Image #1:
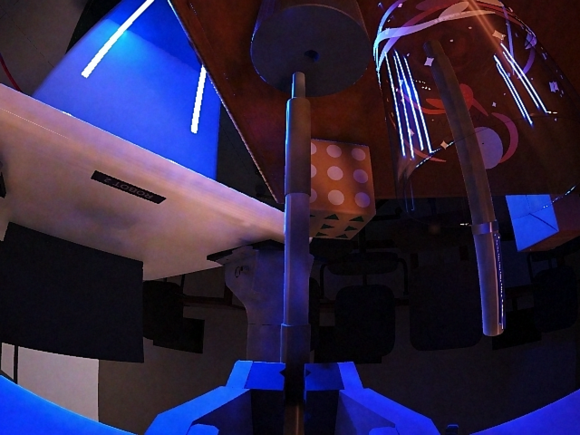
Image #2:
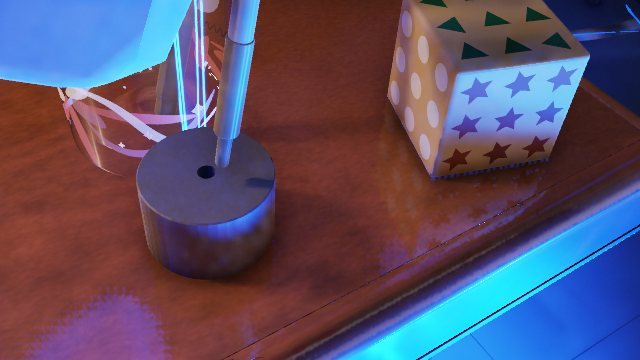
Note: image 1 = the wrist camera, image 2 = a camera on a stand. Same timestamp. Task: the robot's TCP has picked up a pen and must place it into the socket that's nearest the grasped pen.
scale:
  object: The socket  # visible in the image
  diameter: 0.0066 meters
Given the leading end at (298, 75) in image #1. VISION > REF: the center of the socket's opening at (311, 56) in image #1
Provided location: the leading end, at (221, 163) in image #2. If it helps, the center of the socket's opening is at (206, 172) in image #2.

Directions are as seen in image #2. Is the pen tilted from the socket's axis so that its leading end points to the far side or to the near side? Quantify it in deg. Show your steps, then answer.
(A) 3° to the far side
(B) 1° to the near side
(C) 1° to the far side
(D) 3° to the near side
Leading end at (221, 163)
50 mm back along its center line: (240, 40)
If it were straight, that would be at (215, 44)
The difference has a component of 5.2 px to the far side
At about 1.95 px/mm, that's 5.2 / 1.95 = 2.7 mm
Its rear end leans asin(2.7 / 50) = 3° that way, so its leading end points to the near side
Answer: D
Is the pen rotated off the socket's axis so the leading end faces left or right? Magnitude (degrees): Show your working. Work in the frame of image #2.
Leading end at (221, 163)
50 mm back along its center line: (240, 40)
If it were straight, that would be at (215, 44)
The difference has a component of 25.4 px right
At about 3.34 px/mm, that's 25.4 / 3.34 = 7.6 mm
Its rear end leans asin(7.6 / 50) = 9° that way, so its leading end points left
Answer: left, 9°
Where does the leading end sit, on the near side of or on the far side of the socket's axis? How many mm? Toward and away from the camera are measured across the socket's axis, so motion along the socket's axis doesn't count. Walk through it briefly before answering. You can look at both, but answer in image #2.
Image #2: leading end at (221, 163), socket at (206, 172)
Image #1: leading end at (298, 75), socket at (311, 56)
Let g be the gap along the axis, d the offset away from image #2's camera, and s the offset to the right in image #2
s ≈ 5.5 mm
In image #2 it looks 2.6 mm out along the axis: 0.7 g + 0.71 d - 0.01 s = 2.6
In image #1 it looks -5.1 mm across the axis (right is positive): 0.95 d - 0.31 s = -5.1
Solving: g = 7.4 mm, d = -3.6 mm
Answer: near side, 3.6 mm
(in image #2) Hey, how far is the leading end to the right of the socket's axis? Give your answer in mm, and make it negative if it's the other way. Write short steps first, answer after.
Leading end at (221, 163), socket at (206, 172)
Gap along the axis ≈ 7.3 mm
Pushed straight in, it lands at (222, 178)
Its miss has a component of 15.5 px right
Scale that way ≈ 2.82 px/mm
Offset = 15.5 / 2.82 = 5.5 mm
Answer: 5.5
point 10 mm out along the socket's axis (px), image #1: (311, 71)
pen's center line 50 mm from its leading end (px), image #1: (297, 192)
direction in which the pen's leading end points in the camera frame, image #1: [0.02, -0.98, 0.22]
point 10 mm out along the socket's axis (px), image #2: (204, 151)
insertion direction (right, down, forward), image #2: [-0.06, 0.69, 0.72]
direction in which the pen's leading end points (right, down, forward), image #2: [-0.20, 0.73, 0.65]
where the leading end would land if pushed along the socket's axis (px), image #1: (299, 64)
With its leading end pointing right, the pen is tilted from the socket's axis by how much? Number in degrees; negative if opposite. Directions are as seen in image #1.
0
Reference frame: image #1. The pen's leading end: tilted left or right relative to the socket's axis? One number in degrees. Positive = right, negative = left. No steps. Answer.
0
